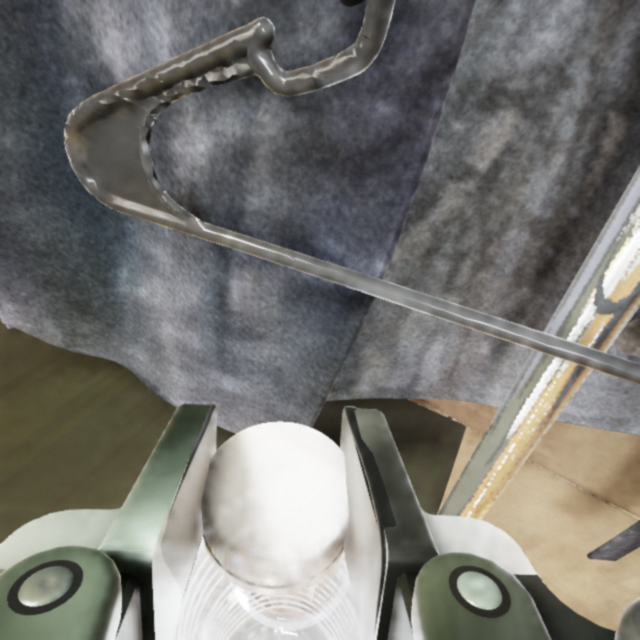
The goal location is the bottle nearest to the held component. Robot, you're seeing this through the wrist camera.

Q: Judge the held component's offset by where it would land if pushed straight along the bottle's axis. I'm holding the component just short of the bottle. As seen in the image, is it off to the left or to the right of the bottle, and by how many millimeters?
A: To the left, 3.5 mm
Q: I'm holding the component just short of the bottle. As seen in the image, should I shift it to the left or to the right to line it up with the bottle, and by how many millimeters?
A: To the right, 3.5 mm
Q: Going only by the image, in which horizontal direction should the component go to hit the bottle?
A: Rightward
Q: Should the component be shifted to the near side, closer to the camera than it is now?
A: No
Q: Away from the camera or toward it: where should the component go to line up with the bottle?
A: Away from it
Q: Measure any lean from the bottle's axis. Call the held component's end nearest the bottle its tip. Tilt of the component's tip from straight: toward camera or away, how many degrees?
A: Toward, 5°
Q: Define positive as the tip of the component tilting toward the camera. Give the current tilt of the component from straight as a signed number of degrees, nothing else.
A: 5
